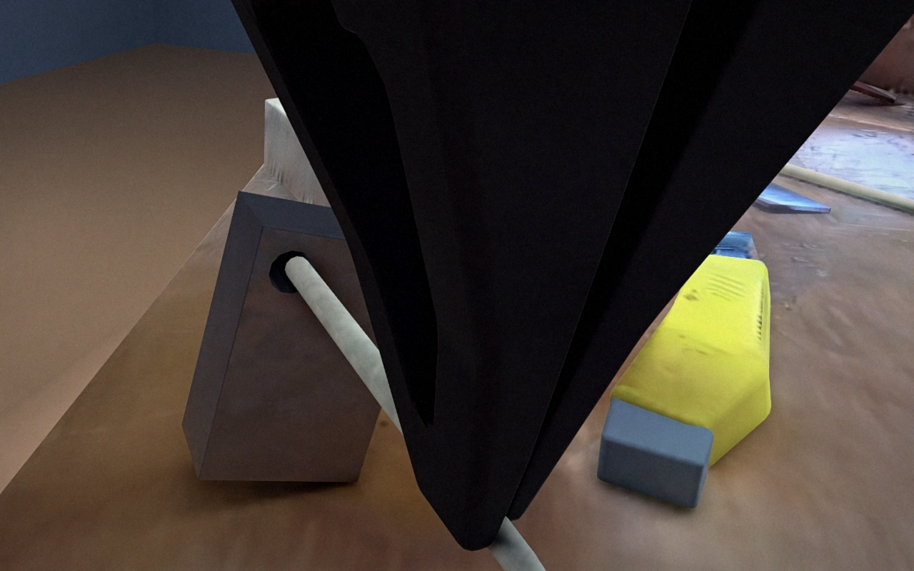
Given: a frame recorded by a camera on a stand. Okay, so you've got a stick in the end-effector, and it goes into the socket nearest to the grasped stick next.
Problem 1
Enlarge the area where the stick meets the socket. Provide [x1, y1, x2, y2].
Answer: [210, 220, 380, 390]
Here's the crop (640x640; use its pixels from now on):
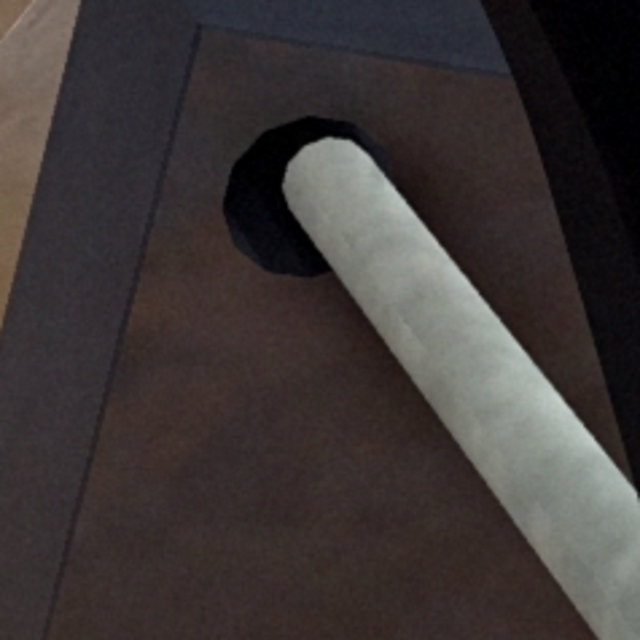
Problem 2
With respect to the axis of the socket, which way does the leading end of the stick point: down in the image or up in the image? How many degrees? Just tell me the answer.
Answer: 0°
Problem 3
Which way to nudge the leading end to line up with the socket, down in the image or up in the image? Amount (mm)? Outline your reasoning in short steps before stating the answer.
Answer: Leading end at (328, 181), socket at (309, 197)
Gap along the axis ≈ 4.8 mm
Pushed straight in, it lands at (304, 146)
Its miss has a component of 52.2 px up in the image
Scale that way ≈ 17.36 px/mm
Offset = 52.2 / 17.36 = 3.0 mm
Final answer: 3.0 mm down
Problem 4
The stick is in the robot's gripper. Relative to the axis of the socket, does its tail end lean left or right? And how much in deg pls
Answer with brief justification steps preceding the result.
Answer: Leading end at (328, 181)
30 mm back along its center line: (523, 438)
If it were straight, that would be at (512, 444)
The difference has a component of 12.3 px right
At about 22.34 px/mm, that's 12.3 / 22.34 = 0.6 mm
Its tail end leans asin(0.6 / 30) = 1° that way, so its leading end points left
Final answer: 1° right
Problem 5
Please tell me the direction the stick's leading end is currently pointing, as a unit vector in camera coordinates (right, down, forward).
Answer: [-0.43, -0.39, 0.81]
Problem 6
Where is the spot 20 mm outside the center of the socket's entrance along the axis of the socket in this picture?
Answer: (420, 360)
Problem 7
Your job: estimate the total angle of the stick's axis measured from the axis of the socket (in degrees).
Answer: 1
